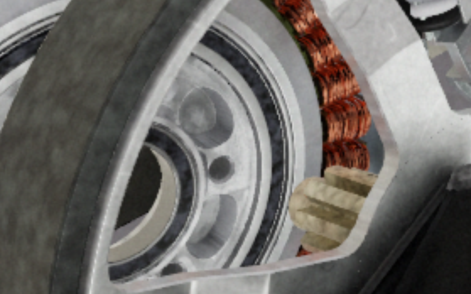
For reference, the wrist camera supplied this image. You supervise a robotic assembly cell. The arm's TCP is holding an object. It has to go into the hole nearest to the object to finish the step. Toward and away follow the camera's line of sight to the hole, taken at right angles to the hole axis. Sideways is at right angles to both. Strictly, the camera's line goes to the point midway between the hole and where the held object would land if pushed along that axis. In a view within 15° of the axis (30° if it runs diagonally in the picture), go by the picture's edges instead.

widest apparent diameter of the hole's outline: 132 px
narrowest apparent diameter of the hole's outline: 106 px
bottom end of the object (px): (310, 203)
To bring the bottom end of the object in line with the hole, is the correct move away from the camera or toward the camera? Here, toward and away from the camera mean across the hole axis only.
toward
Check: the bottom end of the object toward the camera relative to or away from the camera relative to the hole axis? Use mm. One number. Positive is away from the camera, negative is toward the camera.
5.8
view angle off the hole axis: 31°
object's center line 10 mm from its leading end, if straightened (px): (358, 233)
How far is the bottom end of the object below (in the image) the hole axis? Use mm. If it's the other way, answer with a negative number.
-12.5
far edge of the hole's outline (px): (161, 232)
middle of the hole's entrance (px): (117, 203)
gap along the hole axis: 23.3 mm
